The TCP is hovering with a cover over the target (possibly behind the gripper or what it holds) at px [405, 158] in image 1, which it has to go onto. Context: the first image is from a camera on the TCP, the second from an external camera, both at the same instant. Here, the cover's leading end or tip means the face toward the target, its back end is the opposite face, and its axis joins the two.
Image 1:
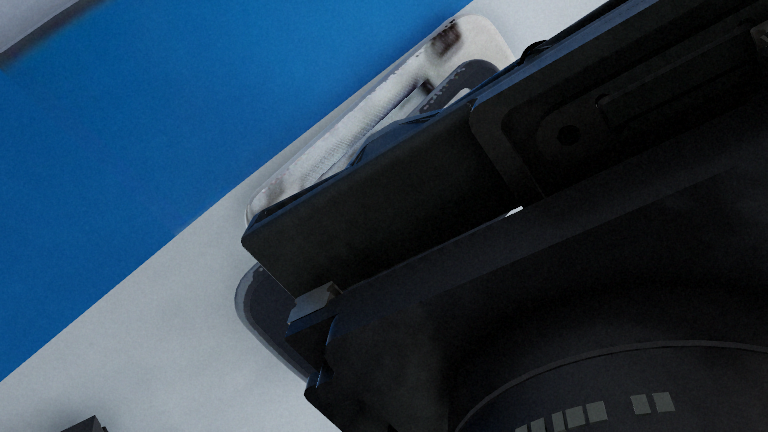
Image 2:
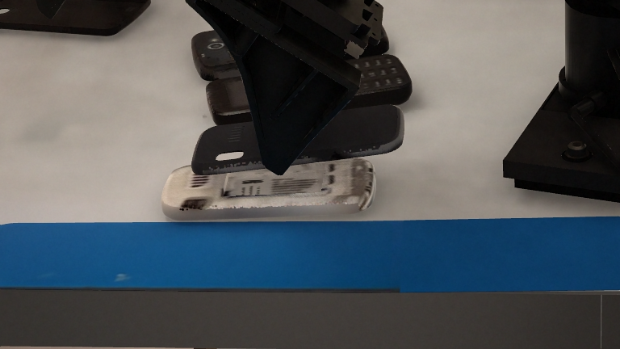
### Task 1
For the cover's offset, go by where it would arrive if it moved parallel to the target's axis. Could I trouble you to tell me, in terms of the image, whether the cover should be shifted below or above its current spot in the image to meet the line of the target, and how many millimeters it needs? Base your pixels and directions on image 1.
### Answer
Above, 20.5 mm
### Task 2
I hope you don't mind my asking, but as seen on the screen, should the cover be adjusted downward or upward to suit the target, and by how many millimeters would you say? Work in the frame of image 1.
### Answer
Upward, 20.5 mm
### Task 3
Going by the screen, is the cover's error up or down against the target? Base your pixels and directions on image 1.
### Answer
The error is down on the screen.
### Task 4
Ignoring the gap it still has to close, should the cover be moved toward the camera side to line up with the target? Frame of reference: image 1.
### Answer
No
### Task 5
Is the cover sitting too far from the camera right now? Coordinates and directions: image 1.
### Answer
No
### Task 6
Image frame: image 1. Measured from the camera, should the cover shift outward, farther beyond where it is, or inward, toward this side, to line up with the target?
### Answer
Outward
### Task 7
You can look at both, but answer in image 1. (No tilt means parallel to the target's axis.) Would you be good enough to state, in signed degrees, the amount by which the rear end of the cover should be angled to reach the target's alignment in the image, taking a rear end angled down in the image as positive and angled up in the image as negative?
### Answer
+4°
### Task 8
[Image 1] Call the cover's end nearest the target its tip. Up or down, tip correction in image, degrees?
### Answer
Up 4°
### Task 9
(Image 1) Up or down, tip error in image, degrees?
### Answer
Down 4°
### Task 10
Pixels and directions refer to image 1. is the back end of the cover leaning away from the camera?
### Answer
yes
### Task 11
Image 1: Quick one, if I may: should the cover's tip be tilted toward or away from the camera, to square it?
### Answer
Away
